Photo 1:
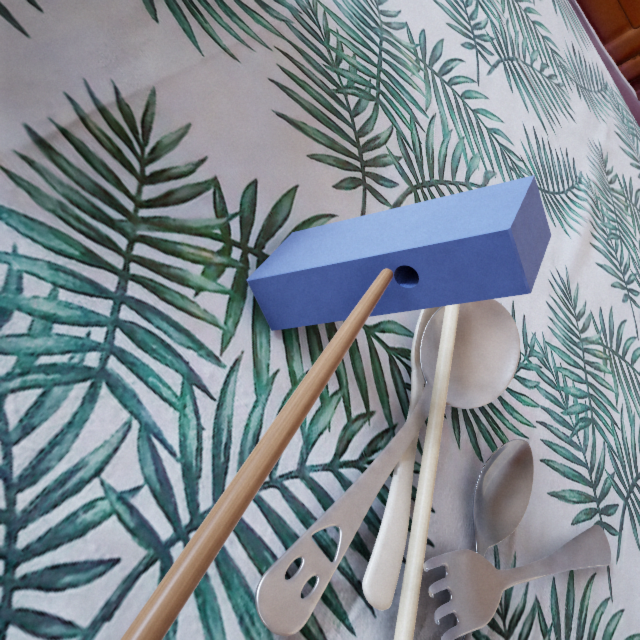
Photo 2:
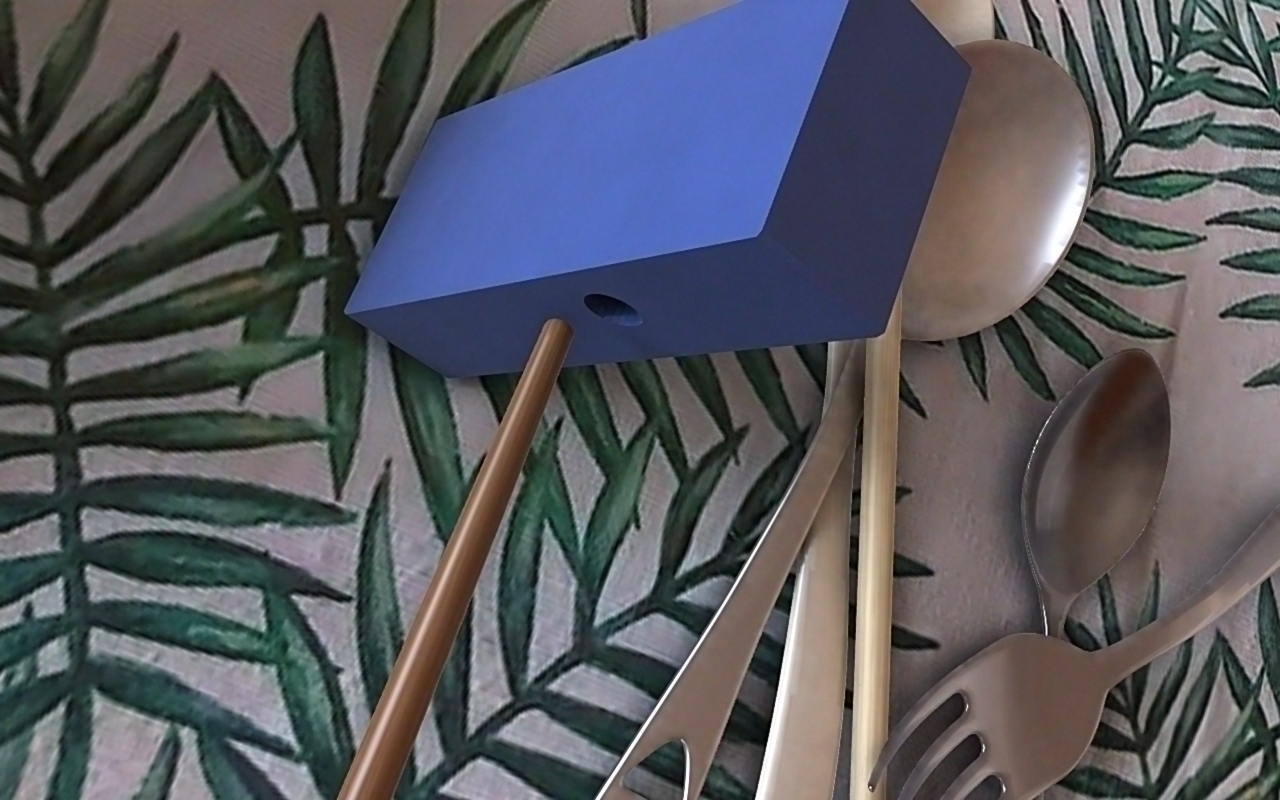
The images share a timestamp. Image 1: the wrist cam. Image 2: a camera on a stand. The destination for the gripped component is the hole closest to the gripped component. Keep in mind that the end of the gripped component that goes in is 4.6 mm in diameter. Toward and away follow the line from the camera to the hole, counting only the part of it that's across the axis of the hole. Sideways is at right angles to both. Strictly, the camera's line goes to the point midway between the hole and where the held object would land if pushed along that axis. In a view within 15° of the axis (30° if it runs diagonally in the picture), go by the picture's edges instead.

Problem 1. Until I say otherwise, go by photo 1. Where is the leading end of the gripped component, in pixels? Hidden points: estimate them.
(388, 272)

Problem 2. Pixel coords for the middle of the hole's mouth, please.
(406, 276)

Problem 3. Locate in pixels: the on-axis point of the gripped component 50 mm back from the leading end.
(313, 383)

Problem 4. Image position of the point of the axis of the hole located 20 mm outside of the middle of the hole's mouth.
(382, 314)

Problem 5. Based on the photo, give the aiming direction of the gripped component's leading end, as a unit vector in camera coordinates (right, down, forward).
[0.41, -0.56, 0.72]

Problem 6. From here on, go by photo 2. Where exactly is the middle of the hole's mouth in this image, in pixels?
(612, 310)

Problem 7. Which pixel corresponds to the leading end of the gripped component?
(562, 322)

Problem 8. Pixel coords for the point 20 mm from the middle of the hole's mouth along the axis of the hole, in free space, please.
(550, 461)

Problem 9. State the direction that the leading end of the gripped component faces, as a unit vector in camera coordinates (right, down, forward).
[0.34, -0.89, 0.30]

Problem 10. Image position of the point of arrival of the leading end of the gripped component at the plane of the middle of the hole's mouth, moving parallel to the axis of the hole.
(574, 294)

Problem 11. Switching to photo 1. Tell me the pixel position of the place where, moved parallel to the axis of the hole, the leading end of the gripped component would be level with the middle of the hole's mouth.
(392, 265)

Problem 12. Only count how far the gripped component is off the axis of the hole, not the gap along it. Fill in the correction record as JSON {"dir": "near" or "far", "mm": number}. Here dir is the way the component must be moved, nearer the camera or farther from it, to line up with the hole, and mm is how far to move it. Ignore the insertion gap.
{"dir": "far", "mm": 0.6}

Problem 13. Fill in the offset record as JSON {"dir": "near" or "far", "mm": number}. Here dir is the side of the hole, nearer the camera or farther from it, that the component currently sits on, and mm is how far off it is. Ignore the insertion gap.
{"dir": "near", "mm": 0.6}

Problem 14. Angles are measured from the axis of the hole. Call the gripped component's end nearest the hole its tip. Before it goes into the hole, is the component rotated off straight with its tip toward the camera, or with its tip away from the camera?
It's rotated with its tip toward the camera.

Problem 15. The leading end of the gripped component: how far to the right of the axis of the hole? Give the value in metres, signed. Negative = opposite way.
-0.0049
